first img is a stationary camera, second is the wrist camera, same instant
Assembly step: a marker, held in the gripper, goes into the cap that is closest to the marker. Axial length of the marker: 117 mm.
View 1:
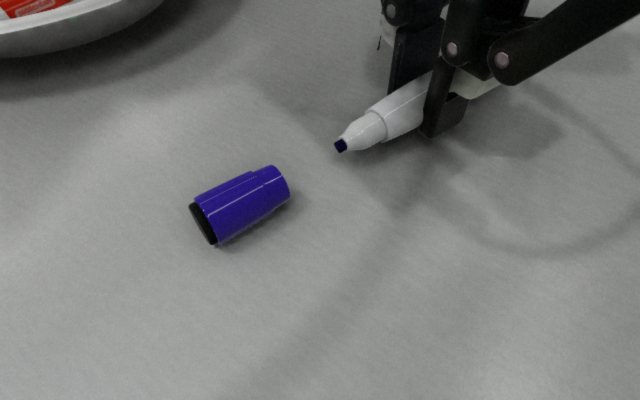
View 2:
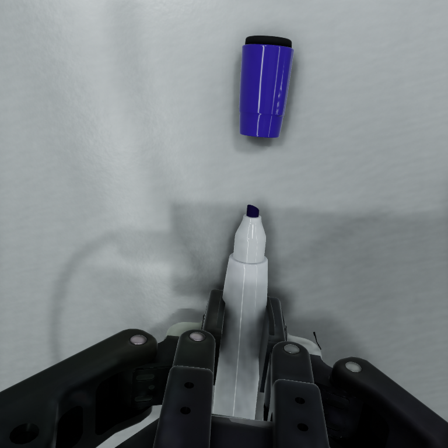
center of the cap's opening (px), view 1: [279, 182]
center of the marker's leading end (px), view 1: [334, 149]
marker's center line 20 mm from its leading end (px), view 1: [373, 127]
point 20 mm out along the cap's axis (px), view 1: [323, 158]
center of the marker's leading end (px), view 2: [252, 204]
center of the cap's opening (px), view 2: [259, 135]
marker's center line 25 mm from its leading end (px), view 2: [246, 265]
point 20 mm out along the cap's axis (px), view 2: [253, 188]
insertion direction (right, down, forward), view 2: [0.08, -0.95, -0.29]
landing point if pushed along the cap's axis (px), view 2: [258, 135]
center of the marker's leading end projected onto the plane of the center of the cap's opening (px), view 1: [279, 179]
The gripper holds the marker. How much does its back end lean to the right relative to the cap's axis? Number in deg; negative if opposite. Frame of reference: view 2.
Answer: 0
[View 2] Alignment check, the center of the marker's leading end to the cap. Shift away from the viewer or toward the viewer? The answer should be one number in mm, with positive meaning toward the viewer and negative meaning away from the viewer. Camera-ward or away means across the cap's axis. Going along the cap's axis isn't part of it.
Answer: -1.9
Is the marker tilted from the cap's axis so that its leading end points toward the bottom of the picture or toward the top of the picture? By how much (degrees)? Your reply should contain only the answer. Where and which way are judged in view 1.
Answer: 1° down
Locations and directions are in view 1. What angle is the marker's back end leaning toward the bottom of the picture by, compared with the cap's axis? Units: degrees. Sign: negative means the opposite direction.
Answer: -1
